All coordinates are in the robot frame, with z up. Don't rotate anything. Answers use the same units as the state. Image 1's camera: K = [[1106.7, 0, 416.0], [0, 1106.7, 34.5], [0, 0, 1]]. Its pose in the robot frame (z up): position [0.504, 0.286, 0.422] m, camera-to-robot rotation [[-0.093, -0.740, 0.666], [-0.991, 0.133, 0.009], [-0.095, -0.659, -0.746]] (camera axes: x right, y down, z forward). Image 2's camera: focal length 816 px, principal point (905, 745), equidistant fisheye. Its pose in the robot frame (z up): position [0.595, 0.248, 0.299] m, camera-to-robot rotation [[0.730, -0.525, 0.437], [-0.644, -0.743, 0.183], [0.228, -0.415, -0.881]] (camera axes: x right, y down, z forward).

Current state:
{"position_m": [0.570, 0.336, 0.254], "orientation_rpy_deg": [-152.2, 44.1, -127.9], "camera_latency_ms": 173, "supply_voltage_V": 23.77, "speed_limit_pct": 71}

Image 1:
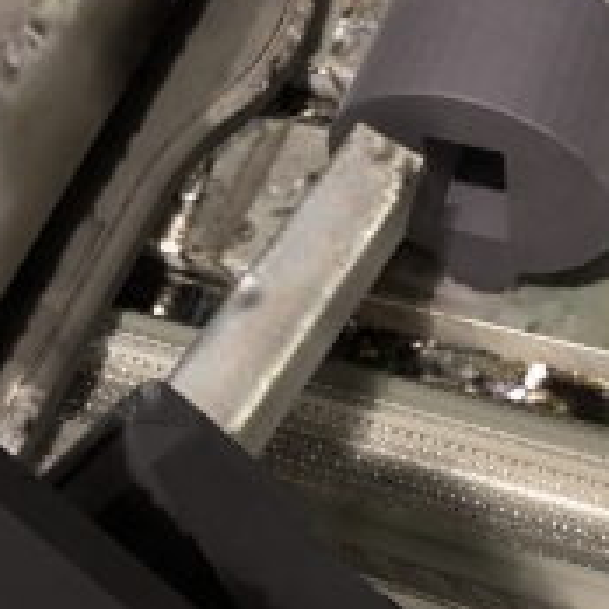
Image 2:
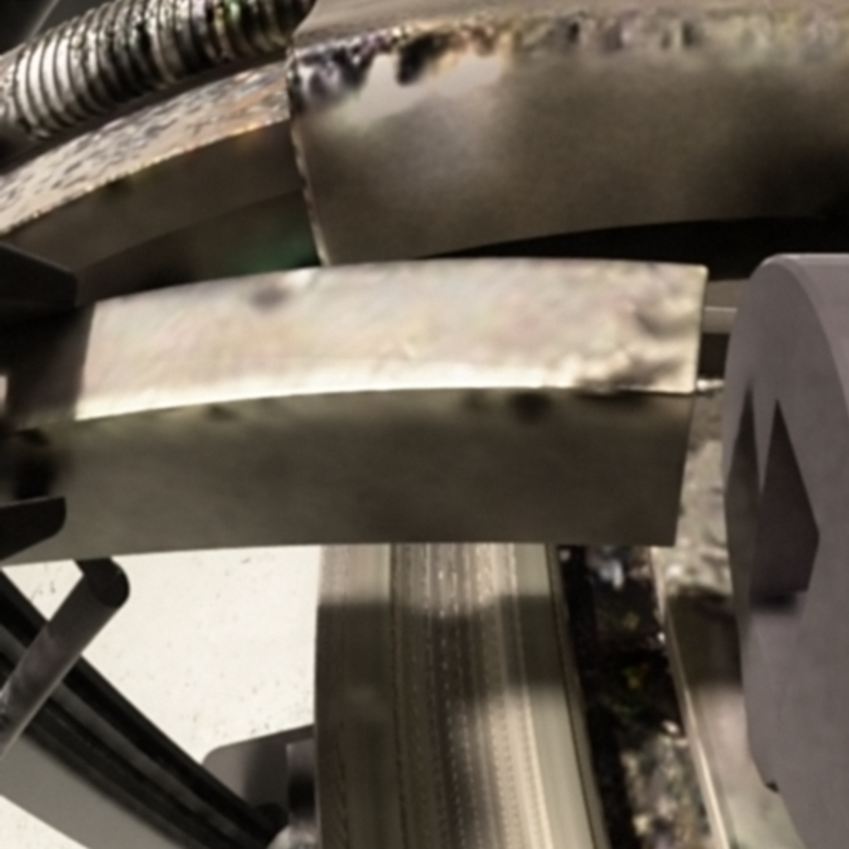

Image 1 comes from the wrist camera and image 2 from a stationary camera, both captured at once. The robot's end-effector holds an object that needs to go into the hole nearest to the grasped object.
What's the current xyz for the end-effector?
[0.570, 0.336, 0.254]
